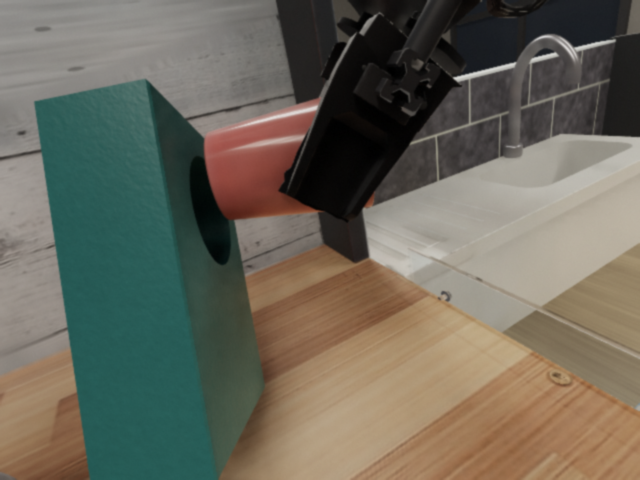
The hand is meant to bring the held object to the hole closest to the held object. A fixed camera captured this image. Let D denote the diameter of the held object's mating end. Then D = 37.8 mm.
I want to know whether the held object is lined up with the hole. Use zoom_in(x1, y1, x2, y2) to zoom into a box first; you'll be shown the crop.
zoom_in(70, 60, 350, 340)
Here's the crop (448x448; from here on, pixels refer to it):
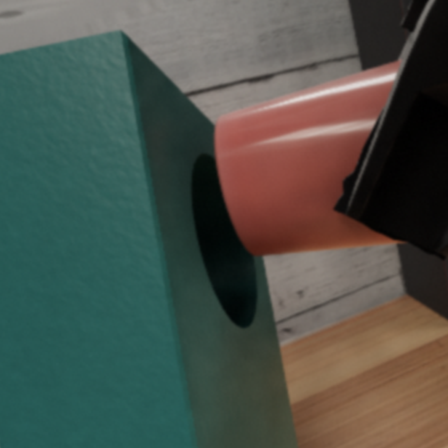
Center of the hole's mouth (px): (228, 242)
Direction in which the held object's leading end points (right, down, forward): [-0.98, 0.19, 0.01]
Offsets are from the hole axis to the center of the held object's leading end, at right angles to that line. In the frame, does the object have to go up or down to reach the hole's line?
It has to go down in the frame.
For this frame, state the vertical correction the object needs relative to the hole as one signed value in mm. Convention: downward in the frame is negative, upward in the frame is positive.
-12.0 mm
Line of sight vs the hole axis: 74 degrees
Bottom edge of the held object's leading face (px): (256, 256)
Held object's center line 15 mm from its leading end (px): (303, 175)
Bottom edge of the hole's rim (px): (249, 325)
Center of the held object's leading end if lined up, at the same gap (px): (257, 236)
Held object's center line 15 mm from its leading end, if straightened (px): (303, 174)
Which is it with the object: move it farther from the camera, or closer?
Move it farther from the camera, 5.8 mm.
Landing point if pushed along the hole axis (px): (208, 194)
